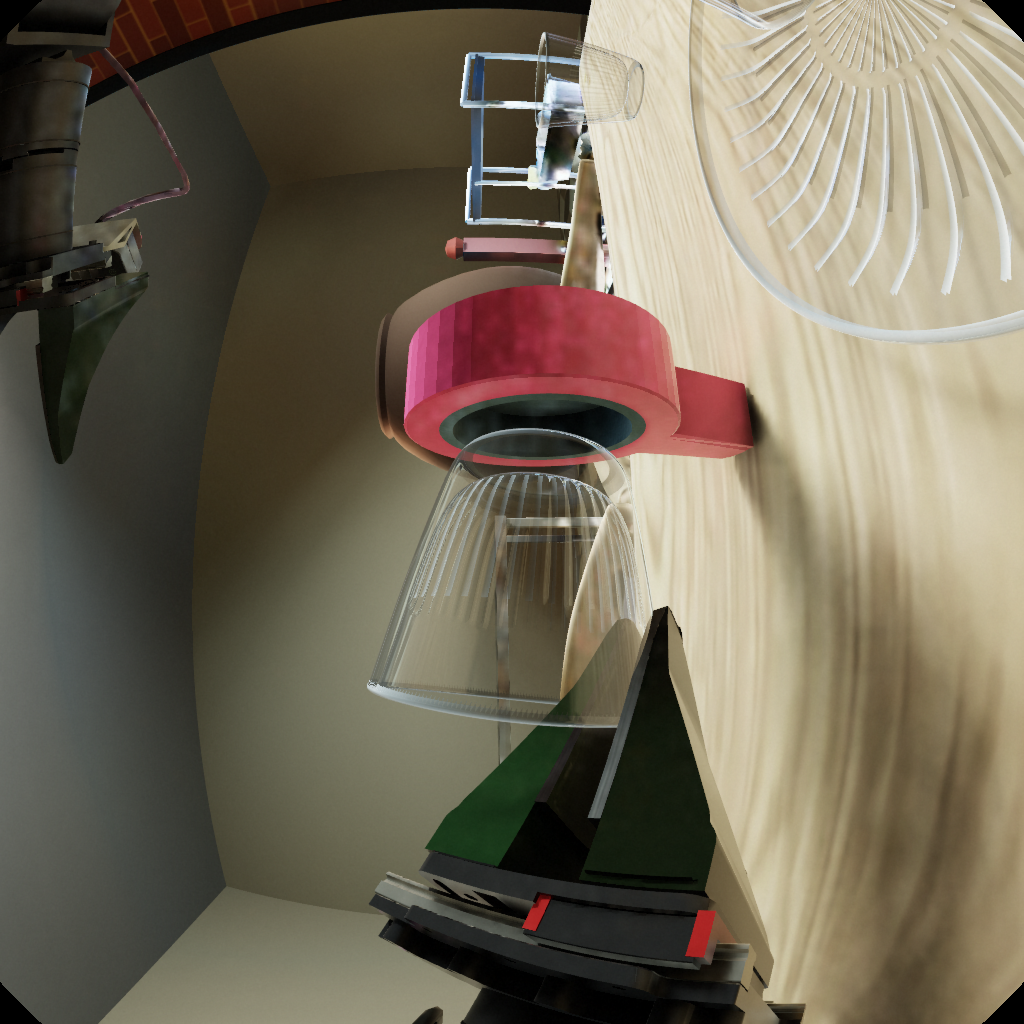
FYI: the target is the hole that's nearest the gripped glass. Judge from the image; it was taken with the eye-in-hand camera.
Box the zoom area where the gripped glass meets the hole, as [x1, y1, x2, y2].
[140, 220, 740, 820]
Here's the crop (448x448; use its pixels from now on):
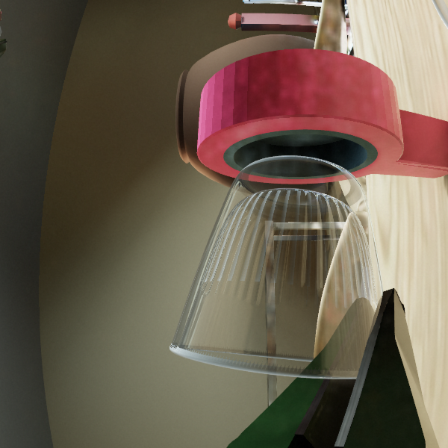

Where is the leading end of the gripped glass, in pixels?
(299, 184)

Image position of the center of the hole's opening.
(300, 159)

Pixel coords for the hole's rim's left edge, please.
(234, 161)

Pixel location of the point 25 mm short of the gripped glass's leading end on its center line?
(294, 238)

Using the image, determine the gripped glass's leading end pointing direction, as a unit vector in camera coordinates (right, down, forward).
[0.11, -0.94, 0.33]

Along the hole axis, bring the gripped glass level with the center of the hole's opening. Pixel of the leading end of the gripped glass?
(298, 150)

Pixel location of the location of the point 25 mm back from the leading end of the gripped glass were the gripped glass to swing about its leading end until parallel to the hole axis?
(300, 240)

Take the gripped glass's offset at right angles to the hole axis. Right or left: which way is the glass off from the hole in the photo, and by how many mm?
Left, 0.9 mm

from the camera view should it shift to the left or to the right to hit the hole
to the right

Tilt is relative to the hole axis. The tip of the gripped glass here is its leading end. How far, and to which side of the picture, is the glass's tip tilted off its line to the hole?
5.9° to the right

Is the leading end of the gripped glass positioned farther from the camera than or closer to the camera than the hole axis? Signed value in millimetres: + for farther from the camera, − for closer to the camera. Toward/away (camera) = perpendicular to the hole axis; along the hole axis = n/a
-13.2

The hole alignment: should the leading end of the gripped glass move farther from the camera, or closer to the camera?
Farther

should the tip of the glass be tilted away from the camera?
no

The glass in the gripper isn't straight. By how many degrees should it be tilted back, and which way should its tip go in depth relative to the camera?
10.8°, tip toward the camera

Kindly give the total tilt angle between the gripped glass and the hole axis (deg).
12.3
